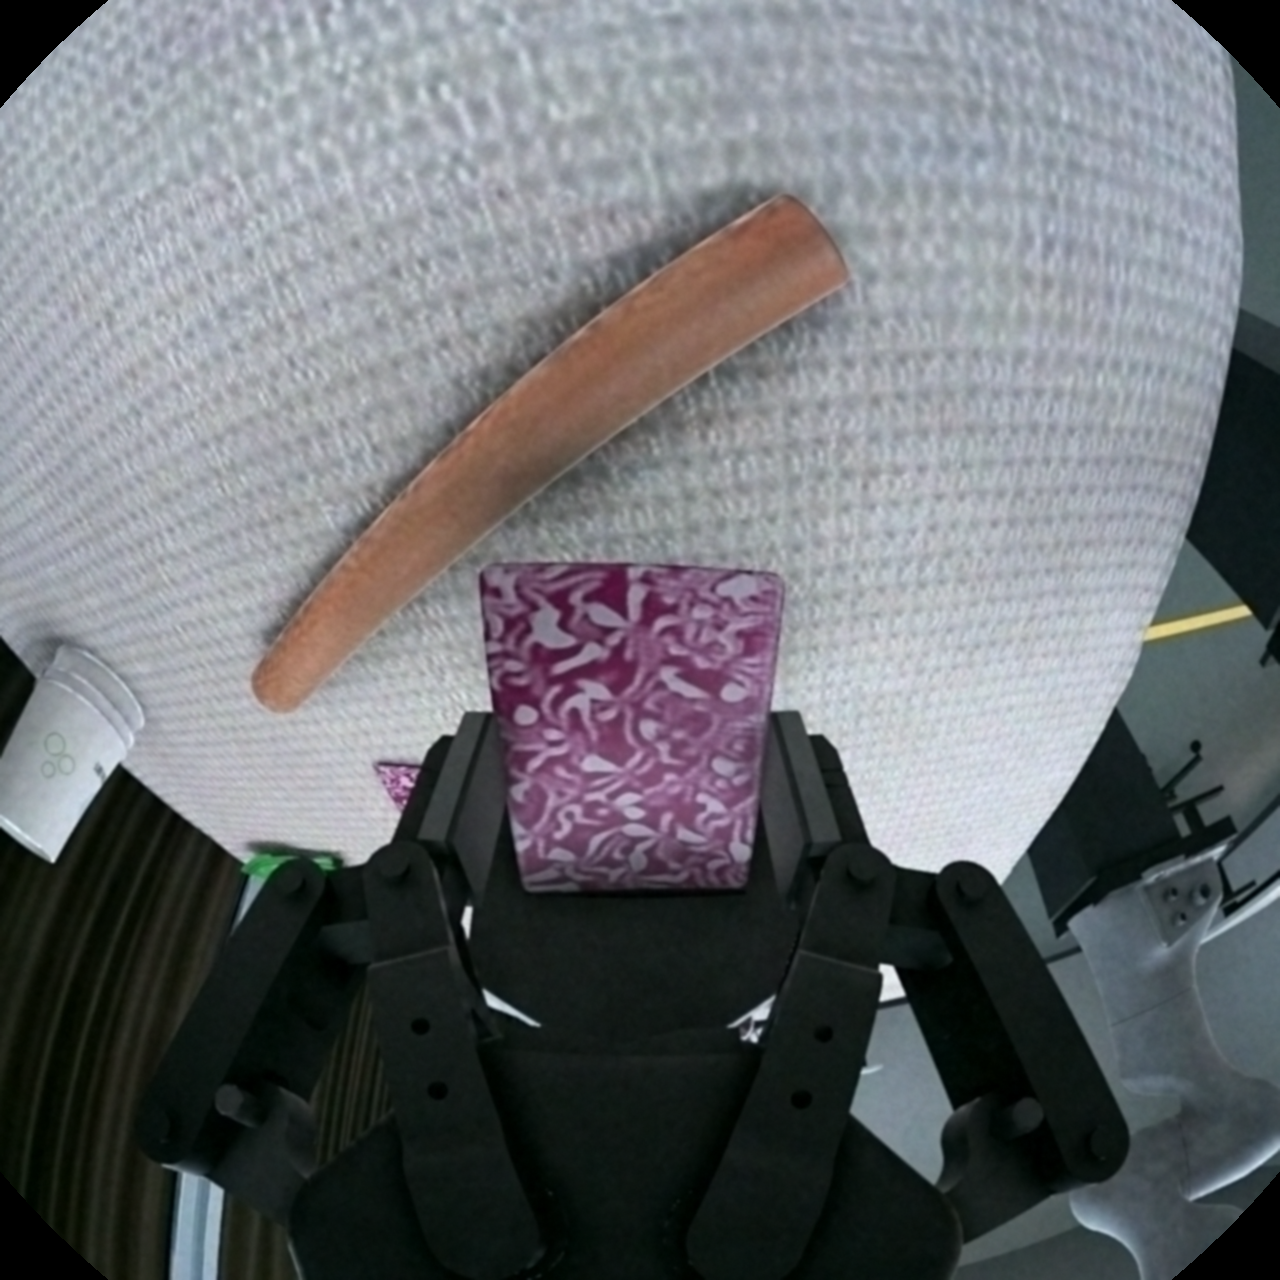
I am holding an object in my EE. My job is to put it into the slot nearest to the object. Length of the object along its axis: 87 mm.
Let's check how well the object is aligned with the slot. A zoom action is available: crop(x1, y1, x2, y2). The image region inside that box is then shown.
crop(340, 440, 870, 970)
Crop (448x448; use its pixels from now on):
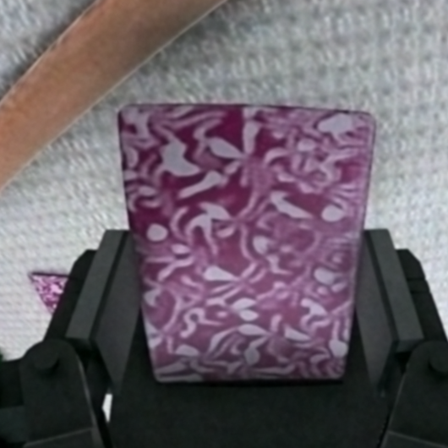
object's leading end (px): [250, 381]
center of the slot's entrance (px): [249, 382]
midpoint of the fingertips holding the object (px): [246, 262]
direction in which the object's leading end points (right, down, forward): [0.02, 0.92, 0.39]
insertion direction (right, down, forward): [-0.01, 0.73, 0.69]
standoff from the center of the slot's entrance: 2.0 mm
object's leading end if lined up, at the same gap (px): [249, 380]
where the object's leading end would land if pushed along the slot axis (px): [250, 383]

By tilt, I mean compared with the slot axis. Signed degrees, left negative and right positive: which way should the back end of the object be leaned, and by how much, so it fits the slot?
+2°

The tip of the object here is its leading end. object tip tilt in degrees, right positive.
2

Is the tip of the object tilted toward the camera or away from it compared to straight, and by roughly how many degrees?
Toward the camera, 20°
